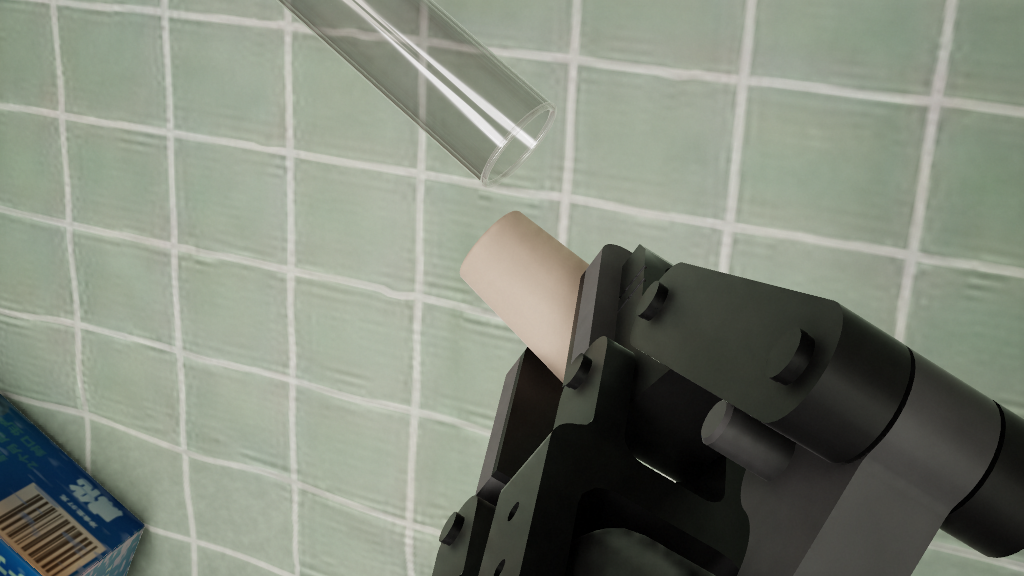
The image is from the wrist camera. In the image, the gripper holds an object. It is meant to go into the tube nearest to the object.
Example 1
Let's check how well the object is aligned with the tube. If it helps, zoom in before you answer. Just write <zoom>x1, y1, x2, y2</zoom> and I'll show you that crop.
<zoom>340, 50, 670, 380</zoom>
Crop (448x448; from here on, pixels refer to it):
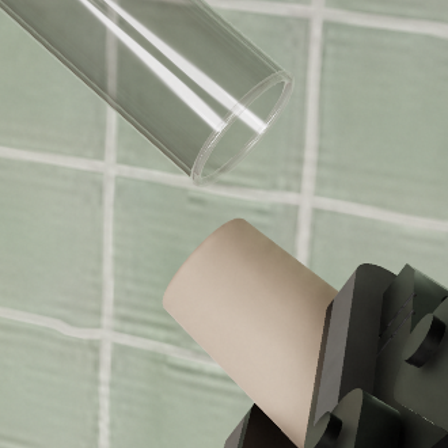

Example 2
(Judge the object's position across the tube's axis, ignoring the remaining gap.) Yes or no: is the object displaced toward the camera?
Yes

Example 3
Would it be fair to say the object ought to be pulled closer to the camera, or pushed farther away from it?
pushed

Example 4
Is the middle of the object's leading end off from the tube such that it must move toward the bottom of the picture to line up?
No

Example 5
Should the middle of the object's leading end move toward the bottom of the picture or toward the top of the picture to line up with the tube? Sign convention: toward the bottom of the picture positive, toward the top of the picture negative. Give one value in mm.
-17

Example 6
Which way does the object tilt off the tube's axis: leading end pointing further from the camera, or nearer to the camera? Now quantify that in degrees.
Further, 1 degree

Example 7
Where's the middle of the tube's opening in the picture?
(246, 132)

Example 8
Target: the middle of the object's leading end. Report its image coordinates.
(201, 261)

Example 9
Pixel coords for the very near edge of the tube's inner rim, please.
(236, 120)

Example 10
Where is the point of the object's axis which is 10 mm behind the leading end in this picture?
(258, 312)

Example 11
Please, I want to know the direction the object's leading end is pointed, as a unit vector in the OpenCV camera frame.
[-0.73, -0.66, 0.19]

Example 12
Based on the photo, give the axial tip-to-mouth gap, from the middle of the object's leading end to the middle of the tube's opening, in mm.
9 mm

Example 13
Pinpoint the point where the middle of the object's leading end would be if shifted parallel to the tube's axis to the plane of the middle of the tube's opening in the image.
(151, 216)
